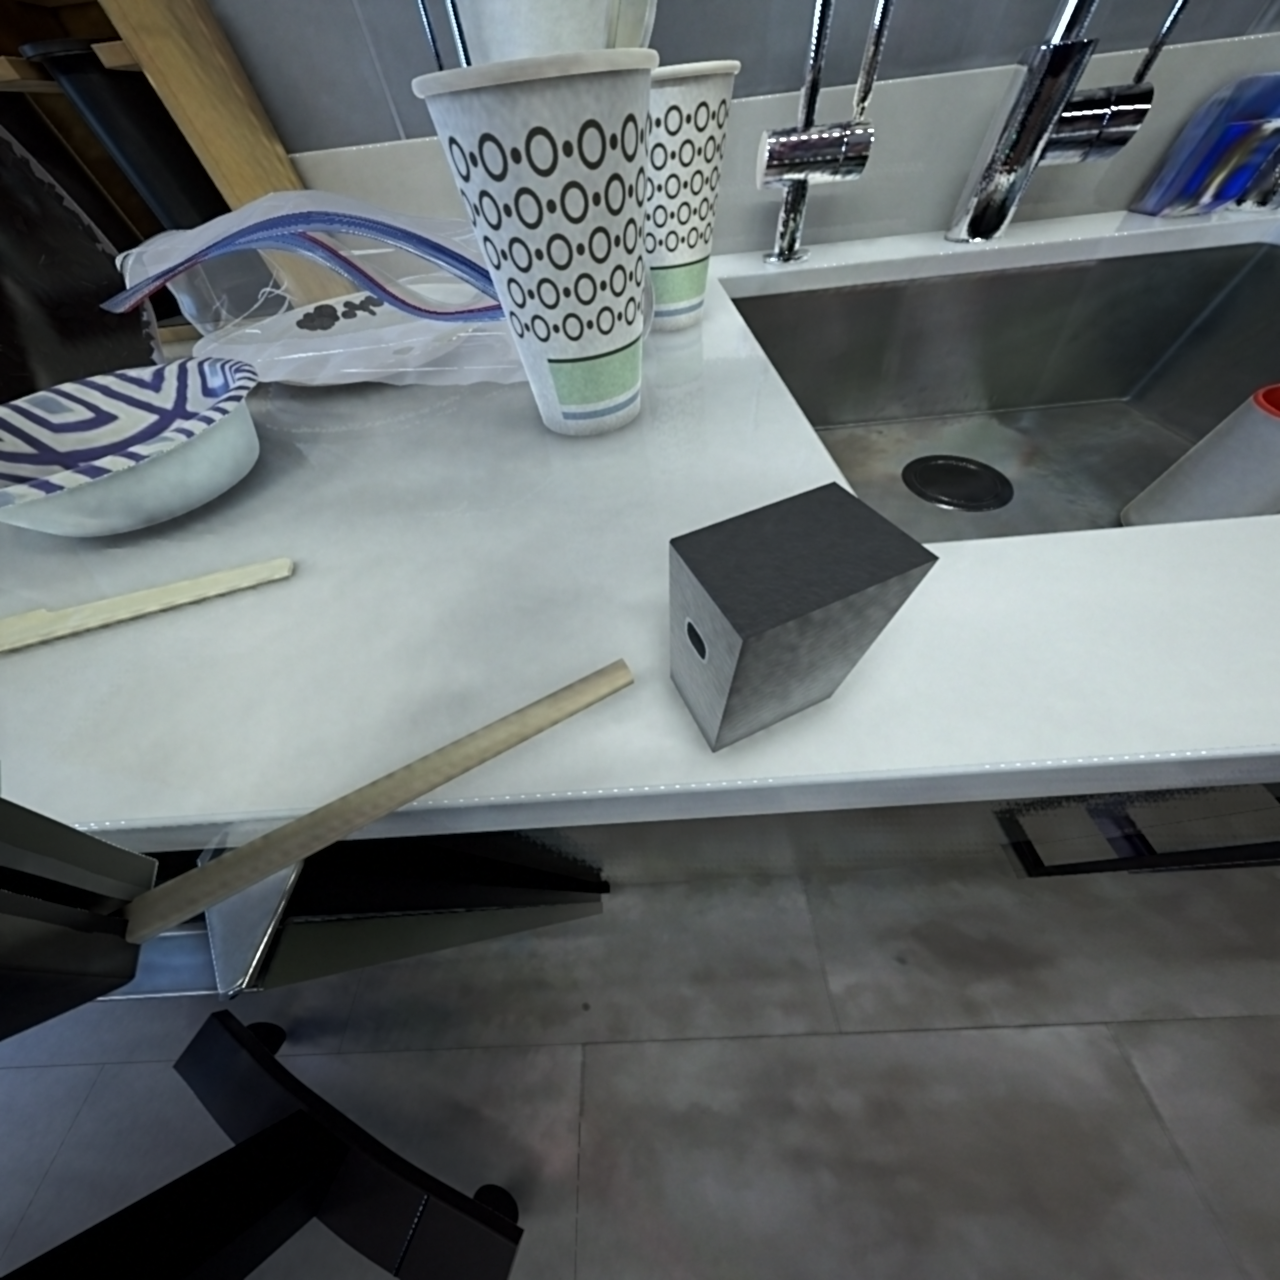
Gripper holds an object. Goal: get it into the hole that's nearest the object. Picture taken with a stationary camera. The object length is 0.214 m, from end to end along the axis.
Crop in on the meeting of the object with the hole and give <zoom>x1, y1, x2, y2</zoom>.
<zoom>480, 500, 750, 770</zoom>
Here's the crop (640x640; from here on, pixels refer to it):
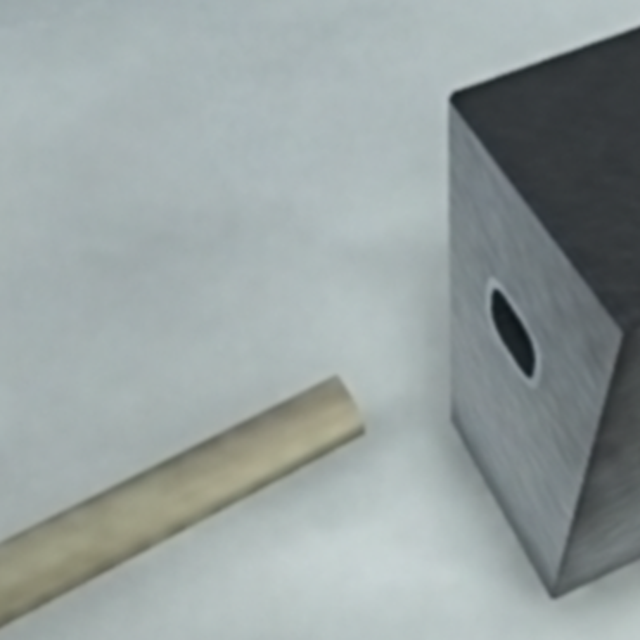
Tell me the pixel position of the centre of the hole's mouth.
(512, 333)
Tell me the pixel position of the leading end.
(350, 404)
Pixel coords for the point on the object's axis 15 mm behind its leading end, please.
(188, 485)
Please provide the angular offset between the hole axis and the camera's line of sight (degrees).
72
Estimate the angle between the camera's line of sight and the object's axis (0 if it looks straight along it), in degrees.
80
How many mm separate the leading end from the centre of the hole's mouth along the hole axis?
16 mm
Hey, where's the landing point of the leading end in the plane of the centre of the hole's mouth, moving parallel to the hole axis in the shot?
(520, 334)
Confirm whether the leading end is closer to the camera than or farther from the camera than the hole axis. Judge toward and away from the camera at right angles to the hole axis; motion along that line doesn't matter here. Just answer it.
closer
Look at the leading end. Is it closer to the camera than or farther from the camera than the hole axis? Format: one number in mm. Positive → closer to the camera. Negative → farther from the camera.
+2
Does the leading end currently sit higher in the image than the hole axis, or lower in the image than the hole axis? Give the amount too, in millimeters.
0 mm
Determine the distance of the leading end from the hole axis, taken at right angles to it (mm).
2
